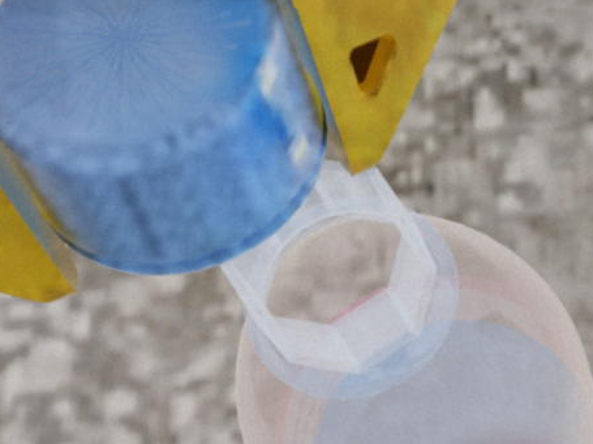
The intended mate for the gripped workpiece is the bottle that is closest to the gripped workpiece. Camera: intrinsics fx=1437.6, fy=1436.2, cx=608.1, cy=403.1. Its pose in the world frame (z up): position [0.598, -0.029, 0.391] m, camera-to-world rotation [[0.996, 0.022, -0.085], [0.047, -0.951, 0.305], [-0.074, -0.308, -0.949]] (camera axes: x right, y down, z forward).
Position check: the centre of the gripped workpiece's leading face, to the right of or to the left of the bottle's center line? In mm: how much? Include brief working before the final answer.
Bottom at (184, 155), bottle at (316, 242)
Gap along the axis ≈ 35.0 mm
Pushed straight on, it lands at (277, 279)
Its miss has a component of 36.9 px left
Scale that way ≈ 7.34 px/mm
Offset = 36.9 / 7.34 = 5.0 mm
Final answer: Left, 5.0 mm
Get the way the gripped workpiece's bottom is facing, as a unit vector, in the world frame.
[-0.01, -0.16, -0.99]
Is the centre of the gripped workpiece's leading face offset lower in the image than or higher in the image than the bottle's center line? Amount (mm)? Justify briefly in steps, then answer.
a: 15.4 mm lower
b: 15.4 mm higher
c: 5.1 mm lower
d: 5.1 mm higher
Bottom at (184, 155), bottle at (316, 242)
Gap along the axis ≈ 35.0 mm
Pushed straight on, it lands at (277, 279)
Its miss has a component of 35.0 px toward the bottom of the picture
Scale that way ≈ 6.89 px/mm
Offset = 35.0 / 6.89 = 5.1 mm
Final answer: c
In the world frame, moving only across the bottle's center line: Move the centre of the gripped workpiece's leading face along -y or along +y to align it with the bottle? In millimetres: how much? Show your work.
Move right ≈ 5.0 mm, along [1.00, 0.05, 0.00]
Move toward the bottom of the picture ≈ -5.1 mm, along [0.05, -1.00, 0.00]
y: 5.0 × 0.05 + -5.1 × -1.0 = 5.4 mm
Final answer: +y, 5.4 mm
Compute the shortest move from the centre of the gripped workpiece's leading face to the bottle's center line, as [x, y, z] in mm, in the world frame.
[4.8, 5.3, 0.0]
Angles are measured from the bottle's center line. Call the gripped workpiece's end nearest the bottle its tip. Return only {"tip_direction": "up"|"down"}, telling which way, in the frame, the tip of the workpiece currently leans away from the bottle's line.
{"tip_direction": "down"}
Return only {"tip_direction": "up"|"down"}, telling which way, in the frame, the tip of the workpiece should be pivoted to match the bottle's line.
{"tip_direction": "up"}
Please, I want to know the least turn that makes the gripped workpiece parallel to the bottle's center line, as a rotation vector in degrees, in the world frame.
[9, -1, 0]
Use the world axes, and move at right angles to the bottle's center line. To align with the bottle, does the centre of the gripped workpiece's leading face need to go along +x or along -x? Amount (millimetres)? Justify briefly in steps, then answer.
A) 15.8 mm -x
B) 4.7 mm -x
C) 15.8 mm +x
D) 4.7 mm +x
Move right ≈ 5.0 mm, along [1.00, 0.05, 0.00]
Move toward the bottom of the picture ≈ -5.1 mm, along [0.05, -1.00, 0.00]
x: 5.0 × 1.0 + -5.1 × 0.05 = 4.7 mm
Final answer: D
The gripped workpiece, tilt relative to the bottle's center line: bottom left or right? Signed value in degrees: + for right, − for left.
-1
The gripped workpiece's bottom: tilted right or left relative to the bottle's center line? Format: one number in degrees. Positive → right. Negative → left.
-1
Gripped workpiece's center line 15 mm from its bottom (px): (137, 64)
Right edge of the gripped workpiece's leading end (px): (329, 151)
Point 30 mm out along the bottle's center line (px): (247, 134)
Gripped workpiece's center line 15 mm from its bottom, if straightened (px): (131, 85)
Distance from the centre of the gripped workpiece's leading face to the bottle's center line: 7.2 mm
